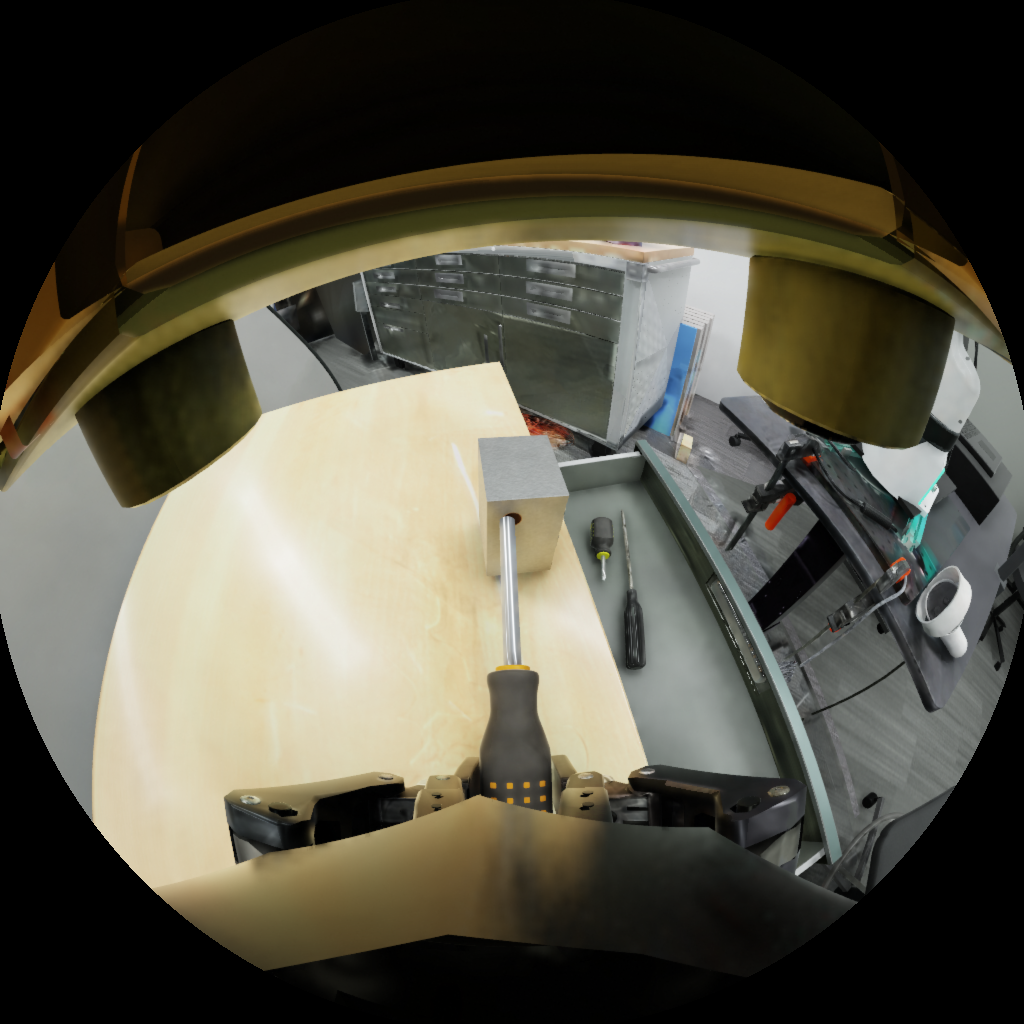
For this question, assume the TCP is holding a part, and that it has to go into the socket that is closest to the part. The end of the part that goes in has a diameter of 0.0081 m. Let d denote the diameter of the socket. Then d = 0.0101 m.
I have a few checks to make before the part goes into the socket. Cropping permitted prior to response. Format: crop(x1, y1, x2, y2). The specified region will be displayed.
crop(450, 480, 550, 580)
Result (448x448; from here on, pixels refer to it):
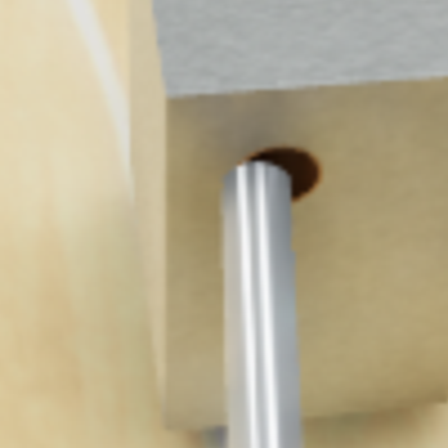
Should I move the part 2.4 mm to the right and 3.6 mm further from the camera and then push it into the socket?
Not yet. Tilt the part's rear end 8 degrees to the right and 8 degrees nearer to the camera, pivoting on its leading end. Then make that move, and slide it straight in.
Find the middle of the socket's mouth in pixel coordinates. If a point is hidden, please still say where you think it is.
[276, 177]
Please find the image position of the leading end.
[255, 178]
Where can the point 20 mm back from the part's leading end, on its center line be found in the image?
[260, 335]
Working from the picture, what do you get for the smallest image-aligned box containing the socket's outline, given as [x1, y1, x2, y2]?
[234, 148, 318, 204]
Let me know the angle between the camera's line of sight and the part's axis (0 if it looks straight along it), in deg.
58
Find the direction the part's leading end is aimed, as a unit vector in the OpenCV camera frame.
[-0.03, -0.84, 0.54]
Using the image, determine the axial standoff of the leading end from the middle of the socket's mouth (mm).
2.4
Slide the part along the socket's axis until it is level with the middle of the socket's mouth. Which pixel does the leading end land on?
[252, 161]
